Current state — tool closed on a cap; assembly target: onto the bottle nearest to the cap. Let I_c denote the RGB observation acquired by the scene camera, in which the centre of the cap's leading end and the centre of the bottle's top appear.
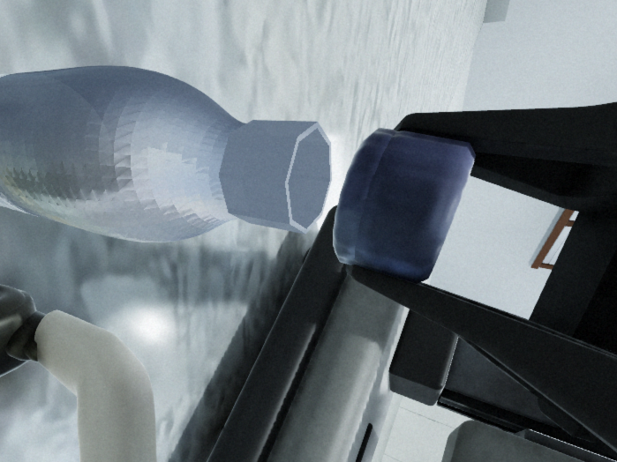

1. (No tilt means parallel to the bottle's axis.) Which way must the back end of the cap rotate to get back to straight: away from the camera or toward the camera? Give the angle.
Toward the camera, 5°
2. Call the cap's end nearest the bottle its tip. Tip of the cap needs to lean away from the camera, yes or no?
Yes
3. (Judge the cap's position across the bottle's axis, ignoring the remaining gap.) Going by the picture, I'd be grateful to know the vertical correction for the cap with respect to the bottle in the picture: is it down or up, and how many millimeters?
Up, 3.0 mm
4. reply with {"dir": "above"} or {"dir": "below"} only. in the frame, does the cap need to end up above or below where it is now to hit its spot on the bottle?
{"dir": "above"}
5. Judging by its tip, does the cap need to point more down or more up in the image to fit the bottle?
down
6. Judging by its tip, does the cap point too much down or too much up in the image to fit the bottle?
up
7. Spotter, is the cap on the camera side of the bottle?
No
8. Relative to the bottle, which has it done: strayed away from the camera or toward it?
away
